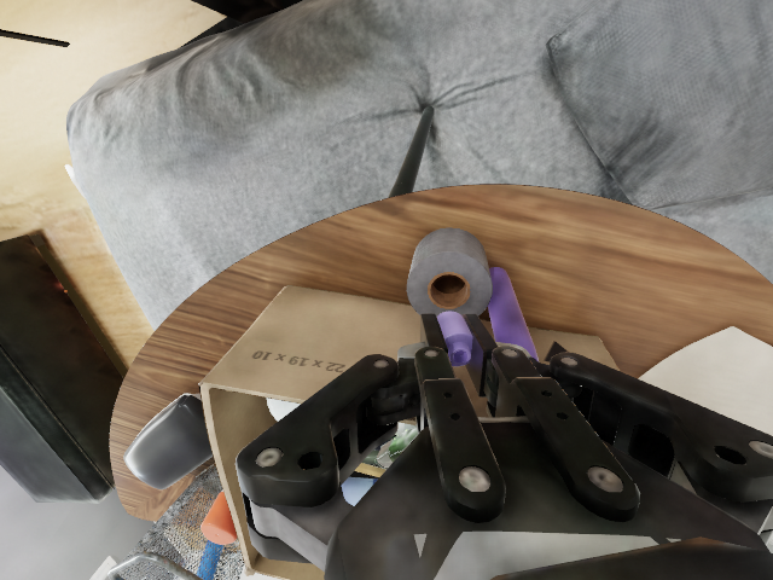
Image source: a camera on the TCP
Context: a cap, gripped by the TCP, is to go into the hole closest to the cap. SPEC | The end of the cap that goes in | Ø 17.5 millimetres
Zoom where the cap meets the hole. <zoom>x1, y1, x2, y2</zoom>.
<zoom>360, 240, 510, 390</zoom>
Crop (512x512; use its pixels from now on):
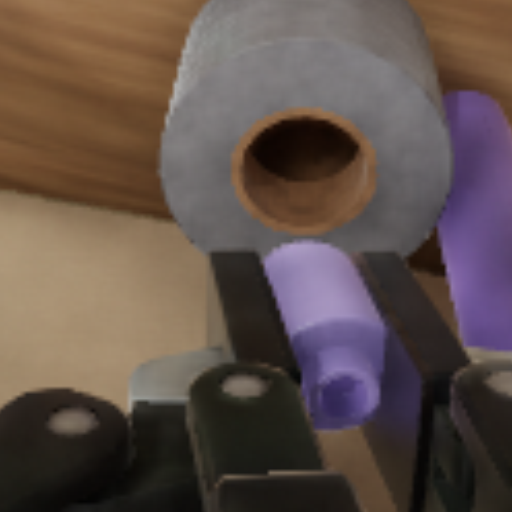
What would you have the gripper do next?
Tilt the cap's tail end 10 degrees left, pivoting on its leading end. Then push it straight in.
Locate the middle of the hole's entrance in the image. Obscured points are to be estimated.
(303, 172)
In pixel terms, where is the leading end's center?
(303, 287)
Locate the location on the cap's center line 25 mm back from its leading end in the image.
(339, 395)
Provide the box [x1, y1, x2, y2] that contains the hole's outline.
[241, 117, 366, 225]
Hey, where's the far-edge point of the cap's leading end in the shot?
(302, 334)
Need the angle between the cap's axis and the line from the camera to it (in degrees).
34 degrees
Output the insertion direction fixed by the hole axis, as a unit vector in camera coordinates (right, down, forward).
[0.16, -0.47, 0.87]
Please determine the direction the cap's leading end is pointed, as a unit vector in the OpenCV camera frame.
[-0.02, -0.44, 0.90]
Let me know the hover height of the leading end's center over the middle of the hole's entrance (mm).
34.2 mm
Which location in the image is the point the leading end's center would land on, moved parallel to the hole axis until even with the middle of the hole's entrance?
(304, 172)
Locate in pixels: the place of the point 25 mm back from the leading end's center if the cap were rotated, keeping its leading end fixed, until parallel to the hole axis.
(301, 400)
